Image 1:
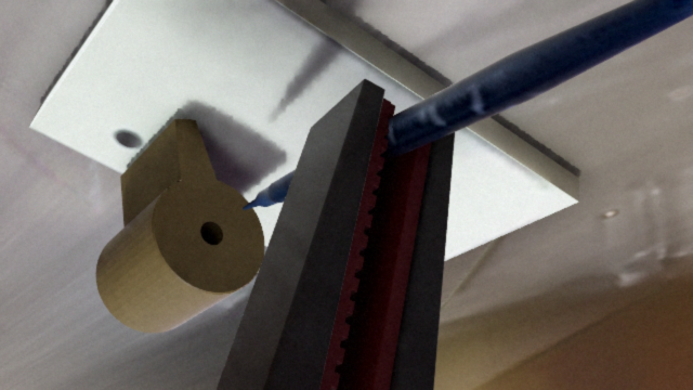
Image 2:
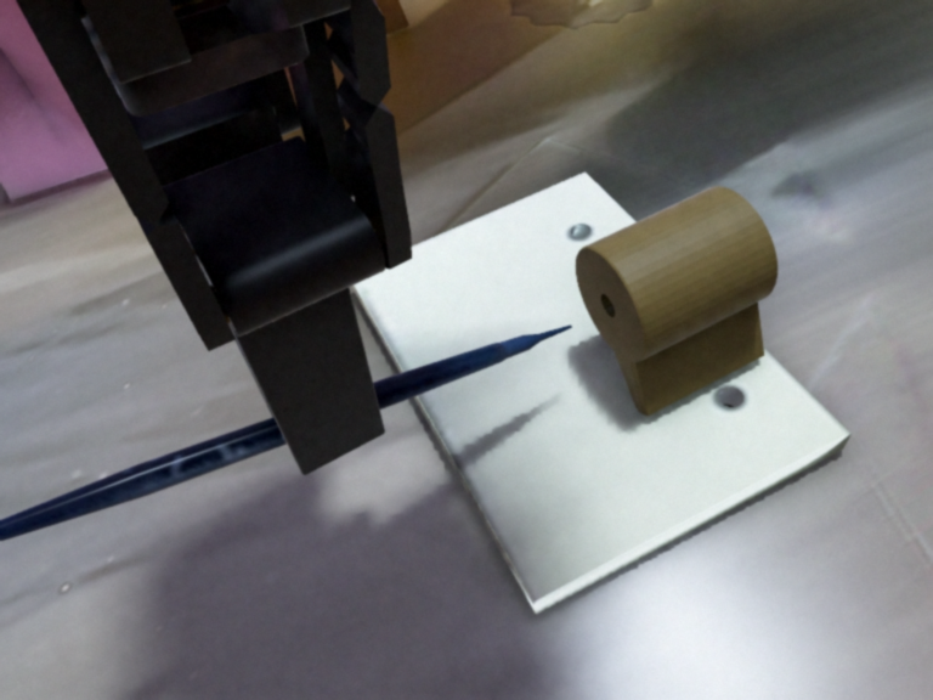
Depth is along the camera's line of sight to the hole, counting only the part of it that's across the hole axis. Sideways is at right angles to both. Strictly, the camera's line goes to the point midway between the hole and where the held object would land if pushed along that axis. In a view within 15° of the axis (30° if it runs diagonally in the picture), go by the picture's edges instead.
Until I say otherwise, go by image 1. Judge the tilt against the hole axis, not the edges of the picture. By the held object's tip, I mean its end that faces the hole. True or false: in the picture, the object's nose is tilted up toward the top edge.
True
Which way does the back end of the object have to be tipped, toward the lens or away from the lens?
Away from the lens
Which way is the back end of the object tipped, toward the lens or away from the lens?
Toward the lens
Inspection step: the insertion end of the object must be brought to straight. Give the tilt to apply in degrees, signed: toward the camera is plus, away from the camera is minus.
17°
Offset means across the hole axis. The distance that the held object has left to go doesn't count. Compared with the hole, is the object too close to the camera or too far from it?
Too far
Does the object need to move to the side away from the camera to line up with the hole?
No
